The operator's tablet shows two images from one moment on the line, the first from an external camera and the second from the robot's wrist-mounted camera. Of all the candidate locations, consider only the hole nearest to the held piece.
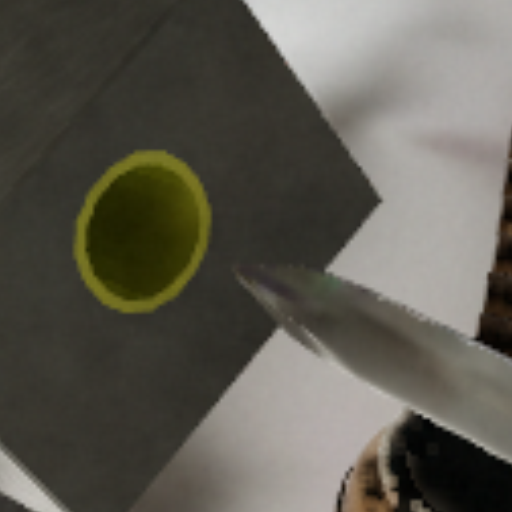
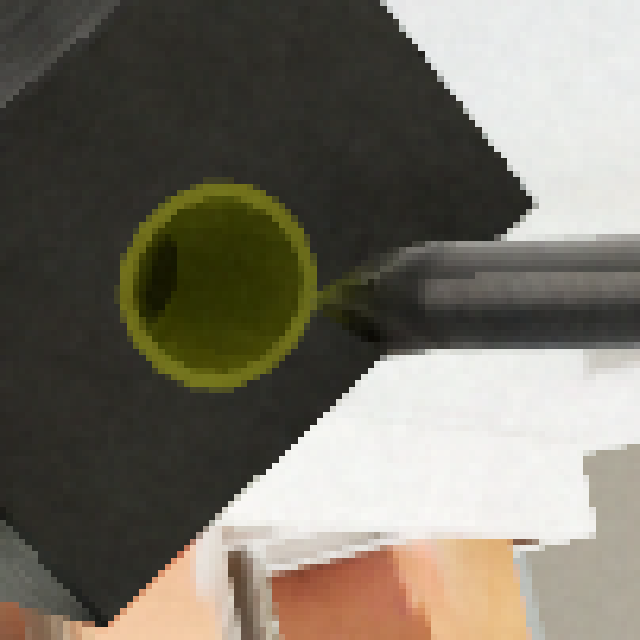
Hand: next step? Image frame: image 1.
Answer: Tilt the held piece's tail end 4 degrees toward the top of the picture and 3 degrees nearer to the camera, pivoting on its leading end. Then guide it straight in.
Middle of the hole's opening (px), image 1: (144, 232)
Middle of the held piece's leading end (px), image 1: (236, 268)
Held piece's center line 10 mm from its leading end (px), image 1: (334, 319)
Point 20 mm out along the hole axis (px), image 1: (326, 304)
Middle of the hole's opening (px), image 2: (219, 285)
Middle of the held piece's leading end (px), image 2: (316, 301)
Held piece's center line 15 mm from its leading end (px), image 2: (459, 296)
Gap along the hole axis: 11 mm
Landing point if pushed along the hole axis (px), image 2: (219, 286)
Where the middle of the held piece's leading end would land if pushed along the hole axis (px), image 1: (144, 232)
